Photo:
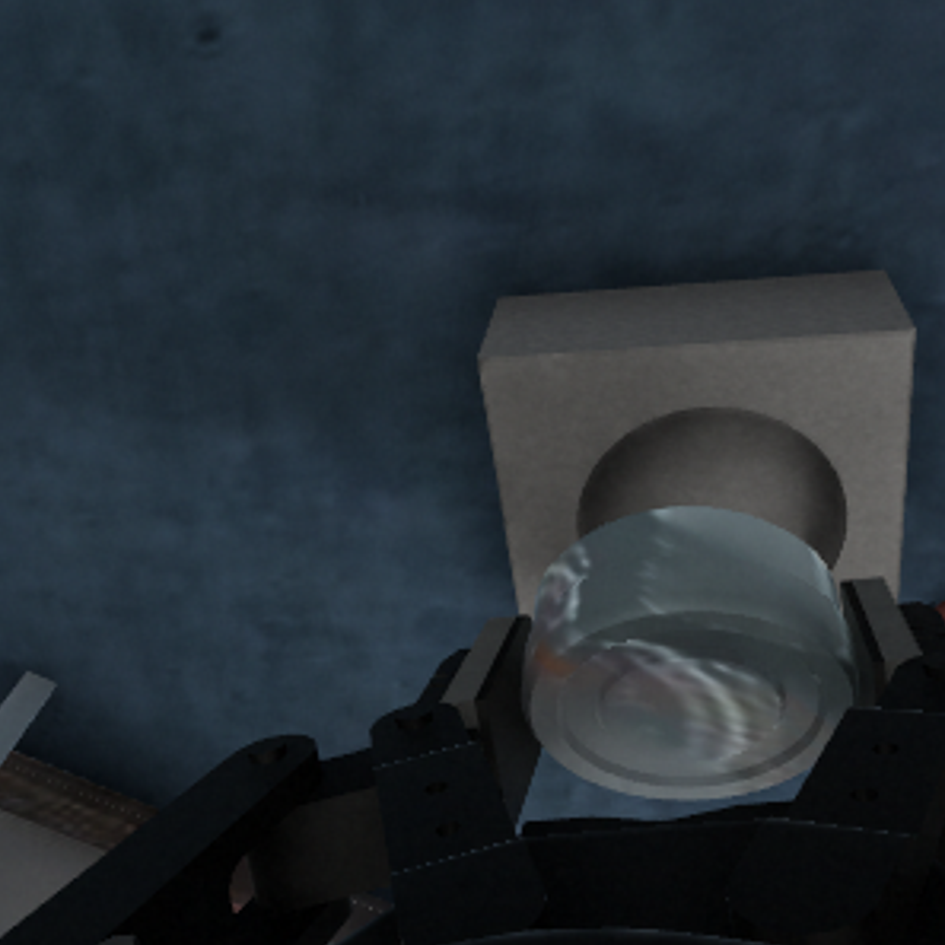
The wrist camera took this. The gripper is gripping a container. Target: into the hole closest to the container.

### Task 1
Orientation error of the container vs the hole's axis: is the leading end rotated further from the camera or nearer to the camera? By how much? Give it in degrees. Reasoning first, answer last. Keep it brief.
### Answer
If it were straight, the container would be seen about 37° from end-on
It's seen about 50° from end-on
Its back end leans 50 - 37 = 13° further from the camera, so its leading end points nearer to the camera
So: Nearer, 13 degrees

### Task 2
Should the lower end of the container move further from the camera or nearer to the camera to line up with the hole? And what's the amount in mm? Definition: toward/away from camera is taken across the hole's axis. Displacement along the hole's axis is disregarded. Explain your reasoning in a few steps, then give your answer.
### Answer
Leading end at (684, 607), hole at (710, 527)
Gap along the axis ≈ 33.8 mm
Pushed straight in, it lands at (680, 502)
Its miss has a component of 26.3 px nearer to the camera
Scale that way ≈ 4.26 px/mm
Offset = 26.3 / 4.26 = 6.2 mm
So: Further, 6.2 mm
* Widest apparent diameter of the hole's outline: 271 px
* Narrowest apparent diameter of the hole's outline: 225 px
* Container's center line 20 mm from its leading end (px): (689, 704)
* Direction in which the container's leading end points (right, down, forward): [0.02, -0.69, 0.72]
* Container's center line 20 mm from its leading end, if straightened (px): (687, 685)
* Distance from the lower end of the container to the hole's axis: 8.4 mm
